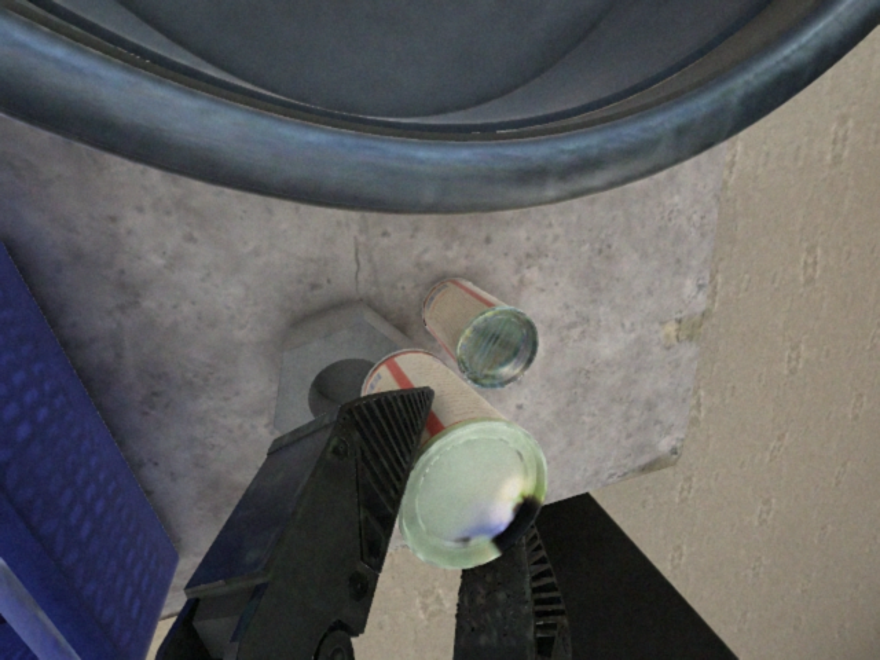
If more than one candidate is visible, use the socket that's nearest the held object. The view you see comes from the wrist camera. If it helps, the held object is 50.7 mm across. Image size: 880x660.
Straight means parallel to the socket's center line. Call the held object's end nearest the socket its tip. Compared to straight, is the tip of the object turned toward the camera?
No

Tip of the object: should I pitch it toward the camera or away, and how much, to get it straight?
Toward, 6°

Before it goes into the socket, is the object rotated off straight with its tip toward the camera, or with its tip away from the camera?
It's rotated with its tip away from the camera.

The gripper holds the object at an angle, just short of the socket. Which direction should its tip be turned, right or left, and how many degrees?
Right, 4 degrees

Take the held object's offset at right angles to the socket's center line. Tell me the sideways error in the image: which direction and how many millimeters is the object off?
Right, 31.4 mm

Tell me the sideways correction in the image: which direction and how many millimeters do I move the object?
Left, 31.4 mm

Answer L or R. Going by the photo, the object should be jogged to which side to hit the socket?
L

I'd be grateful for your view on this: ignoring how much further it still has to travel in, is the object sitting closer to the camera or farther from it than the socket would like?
closer

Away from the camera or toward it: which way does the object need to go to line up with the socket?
away

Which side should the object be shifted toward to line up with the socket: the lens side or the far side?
the far side
